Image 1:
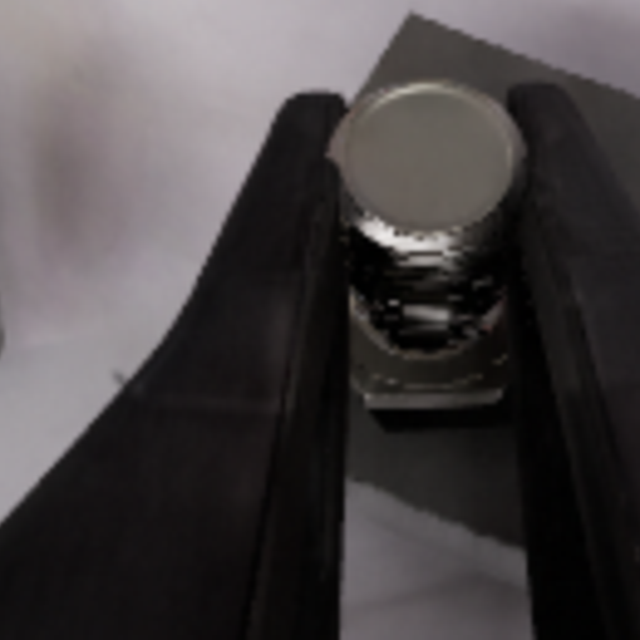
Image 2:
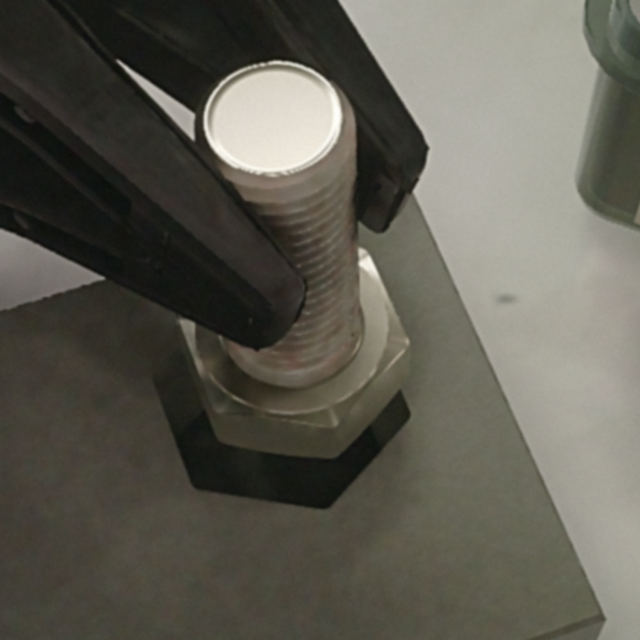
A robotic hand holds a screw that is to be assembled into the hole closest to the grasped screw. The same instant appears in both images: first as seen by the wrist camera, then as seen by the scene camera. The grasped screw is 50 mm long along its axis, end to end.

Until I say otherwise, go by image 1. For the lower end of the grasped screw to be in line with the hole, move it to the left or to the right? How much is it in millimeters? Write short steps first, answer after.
Bottom at [427, 312], hole at [449, 322]
Gap along the axis ≈ 4.3 mm
Pushed straight in, it lands at [427, 323]
Its miss has a component of 21.6 px to the left
Scale that way ≈ 8.91 px/mm
Offset = 21.6 / 8.91 = 2.4 mm
=> right, 2.4 mm

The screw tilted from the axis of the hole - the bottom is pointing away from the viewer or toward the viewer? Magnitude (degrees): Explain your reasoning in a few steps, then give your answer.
If it were straight, the screw would be seen about 18° from end-on
It's seen about 14° from end-on
Its top leans 18 - 14 = 4° toward the viewer, so its bottom points away from the viewer
=> away, 4°
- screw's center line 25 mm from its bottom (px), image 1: [427, 250]
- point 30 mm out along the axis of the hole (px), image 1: [449, 232]
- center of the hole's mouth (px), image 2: [280, 395]
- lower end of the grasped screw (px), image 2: [295, 365]
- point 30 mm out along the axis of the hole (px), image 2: [284, 273]
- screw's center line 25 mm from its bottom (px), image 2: [285, 255]
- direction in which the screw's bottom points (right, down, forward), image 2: [0.04, 0.44, 0.89]
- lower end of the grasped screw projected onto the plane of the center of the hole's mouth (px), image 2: [294, 381]

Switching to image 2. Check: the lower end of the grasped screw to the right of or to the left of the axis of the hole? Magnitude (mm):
right, 1.6 mm
